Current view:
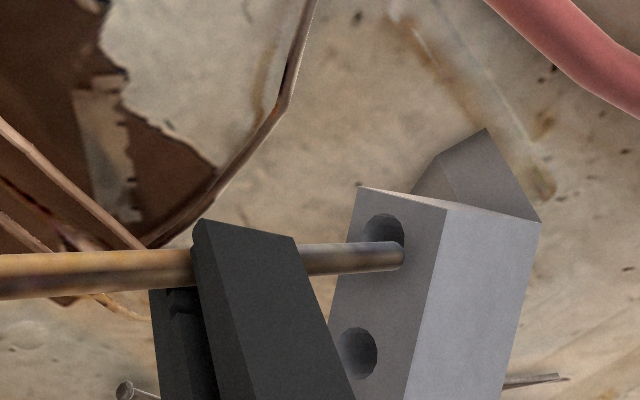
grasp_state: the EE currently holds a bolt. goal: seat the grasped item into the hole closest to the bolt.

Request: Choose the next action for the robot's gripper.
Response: Swing the bolt's tail end 4.2° toward the top of the picture and 3.2° to the near side, pivoting on its leading end. Shift the bolt 2.9 mm toward the top of the picture and 4.6 mm to the far side. Then guide it straight in.

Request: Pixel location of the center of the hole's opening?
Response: (382, 239)

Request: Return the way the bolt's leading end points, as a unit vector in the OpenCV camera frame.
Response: [0.70, 0.02, 0.72]

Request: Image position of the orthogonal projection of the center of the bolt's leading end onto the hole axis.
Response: (378, 239)

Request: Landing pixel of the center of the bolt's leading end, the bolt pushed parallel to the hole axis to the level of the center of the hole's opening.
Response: (400, 255)

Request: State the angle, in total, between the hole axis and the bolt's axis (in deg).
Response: 5.3°
